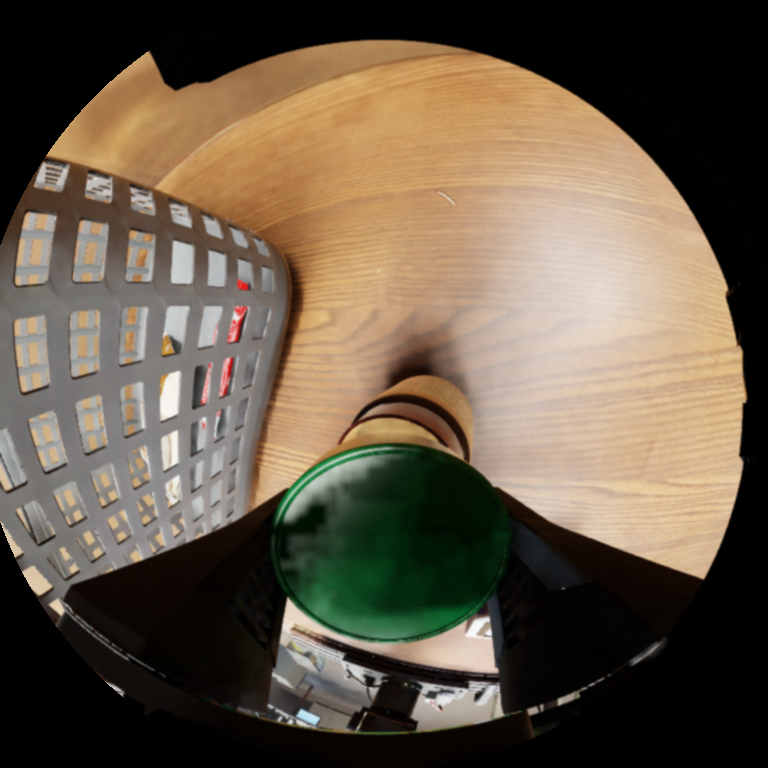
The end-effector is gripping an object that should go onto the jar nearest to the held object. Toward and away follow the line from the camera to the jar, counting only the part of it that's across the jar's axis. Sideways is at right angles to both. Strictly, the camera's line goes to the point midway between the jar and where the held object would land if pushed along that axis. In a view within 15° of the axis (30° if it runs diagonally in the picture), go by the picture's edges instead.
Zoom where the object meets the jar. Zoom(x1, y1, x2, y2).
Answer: zoom(220, 290, 600, 670)
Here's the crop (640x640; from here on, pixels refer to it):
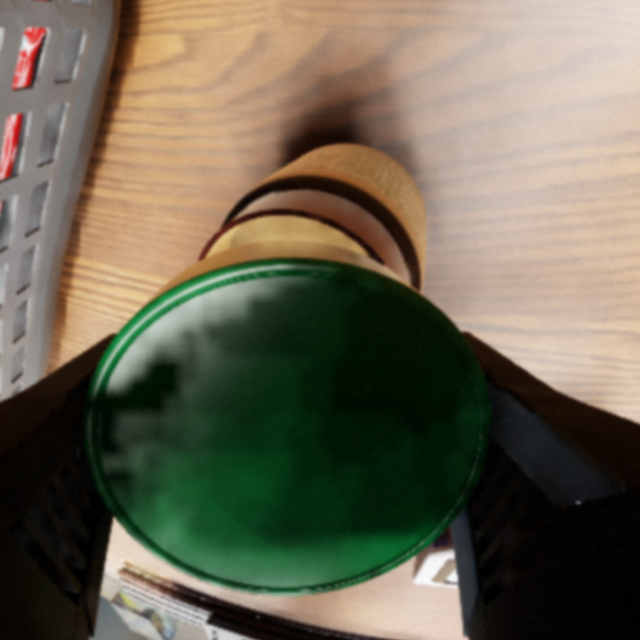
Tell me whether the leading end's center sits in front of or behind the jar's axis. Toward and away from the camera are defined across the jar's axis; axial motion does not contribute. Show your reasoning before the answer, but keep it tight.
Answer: Leading end at (286, 408), jar at (291, 314)
Gap along the axis ≈ 37.6 mm
Pushed straight on, it lands at (331, 316)
Its miss has a component of 16.3 px toward the viewer
Scale that way ≈ 3.15 px/mm
Offset = 16.3 / 3.15 = 5.2 mm
Answer: In front
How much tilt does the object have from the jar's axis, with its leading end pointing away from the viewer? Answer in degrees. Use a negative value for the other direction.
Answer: 22
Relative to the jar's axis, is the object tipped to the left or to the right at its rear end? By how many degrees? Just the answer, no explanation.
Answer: 11° right
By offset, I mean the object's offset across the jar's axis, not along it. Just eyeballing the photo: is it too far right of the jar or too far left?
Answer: It's too far right.
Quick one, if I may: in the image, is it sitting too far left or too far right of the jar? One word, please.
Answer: right
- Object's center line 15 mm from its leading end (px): (288, 447)
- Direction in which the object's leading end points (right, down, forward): [-0.01, 0.07, 1.00]
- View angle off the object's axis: 26°
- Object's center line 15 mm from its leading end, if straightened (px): (259, 461)
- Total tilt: 25°
